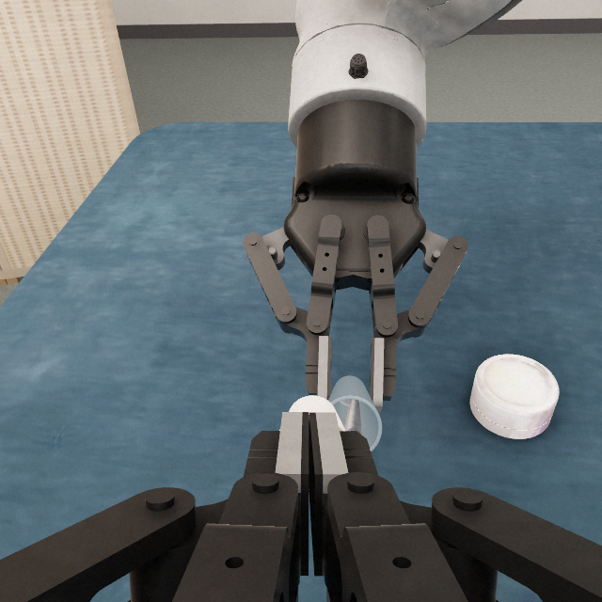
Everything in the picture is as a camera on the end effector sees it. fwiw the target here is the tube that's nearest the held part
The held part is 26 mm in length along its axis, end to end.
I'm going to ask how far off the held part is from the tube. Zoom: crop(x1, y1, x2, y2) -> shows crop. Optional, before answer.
crop(210, 300, 420, 510)
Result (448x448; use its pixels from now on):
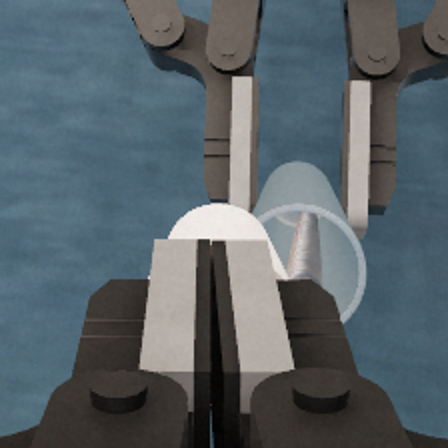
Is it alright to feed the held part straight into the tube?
No. Tilt the held part's rear end 3° to the left and 15° toward the top of the picture, pivoting on its leading end. Move the held part 11.7 mm to the right and 4.8 mm toward the bottom of the picture. Then guide it straight in.
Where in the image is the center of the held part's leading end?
x=218, y=253
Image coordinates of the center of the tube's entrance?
x=299, y=271
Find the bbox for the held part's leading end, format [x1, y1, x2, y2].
[165, 201, 272, 304]
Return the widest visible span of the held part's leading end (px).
107
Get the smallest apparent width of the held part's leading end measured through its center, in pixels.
102
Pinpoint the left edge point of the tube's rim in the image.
x=240, y=271
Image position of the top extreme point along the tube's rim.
x=299, y=211
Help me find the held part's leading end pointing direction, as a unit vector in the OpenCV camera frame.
[0.02, -0.16, 0.99]
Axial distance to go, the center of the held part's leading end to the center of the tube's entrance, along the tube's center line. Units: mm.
Can't tell exactly from nearly end-on: probably 13 to 34 mm. A side view would settle it.
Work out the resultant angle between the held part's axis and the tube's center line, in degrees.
15
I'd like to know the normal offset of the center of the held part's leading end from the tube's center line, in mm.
12.6
